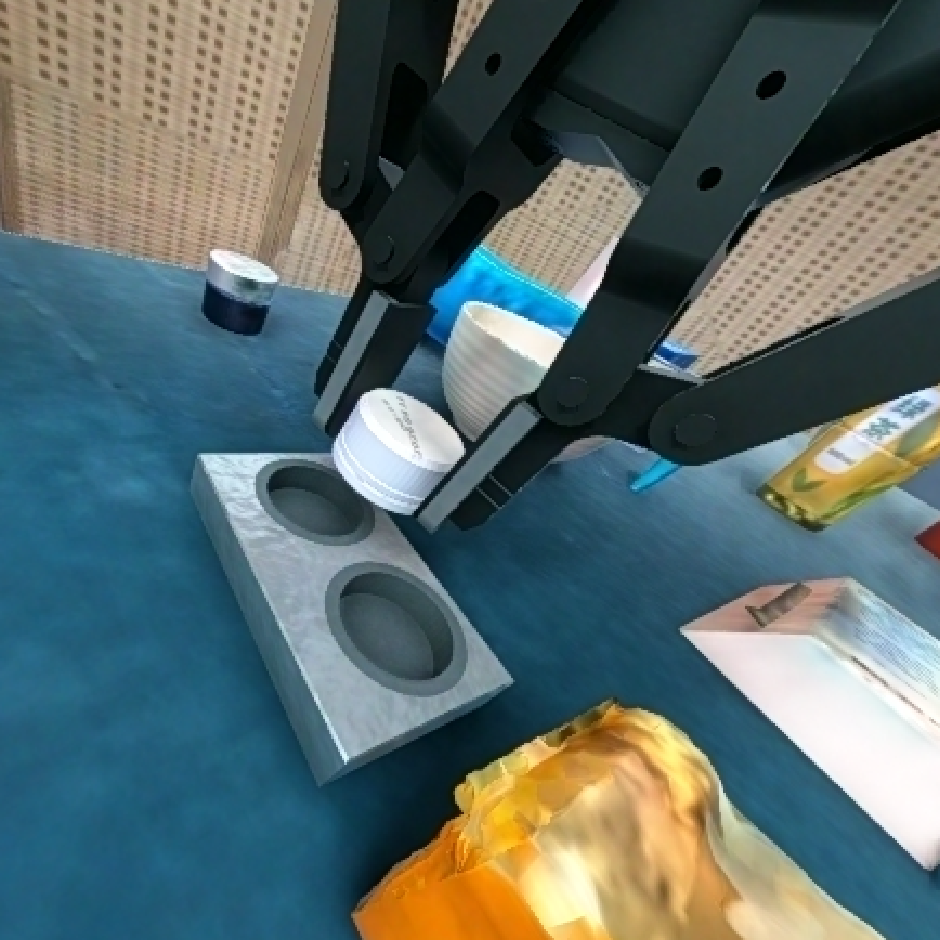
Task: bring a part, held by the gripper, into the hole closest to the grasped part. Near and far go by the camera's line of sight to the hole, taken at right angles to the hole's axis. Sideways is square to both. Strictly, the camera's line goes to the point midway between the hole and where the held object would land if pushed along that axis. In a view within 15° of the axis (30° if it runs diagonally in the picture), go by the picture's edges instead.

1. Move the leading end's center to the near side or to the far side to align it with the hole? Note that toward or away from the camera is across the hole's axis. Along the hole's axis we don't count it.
far side
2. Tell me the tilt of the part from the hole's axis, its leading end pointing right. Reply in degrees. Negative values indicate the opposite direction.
-5
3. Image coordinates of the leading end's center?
(383, 472)
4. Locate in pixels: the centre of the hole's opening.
(316, 498)
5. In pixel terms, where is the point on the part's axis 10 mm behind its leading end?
(402, 445)
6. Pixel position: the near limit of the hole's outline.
(299, 527)
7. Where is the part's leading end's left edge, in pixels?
(334, 441)
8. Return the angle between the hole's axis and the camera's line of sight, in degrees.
54
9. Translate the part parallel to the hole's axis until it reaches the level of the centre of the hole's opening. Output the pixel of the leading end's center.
(352, 526)
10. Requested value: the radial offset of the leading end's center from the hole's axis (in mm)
15
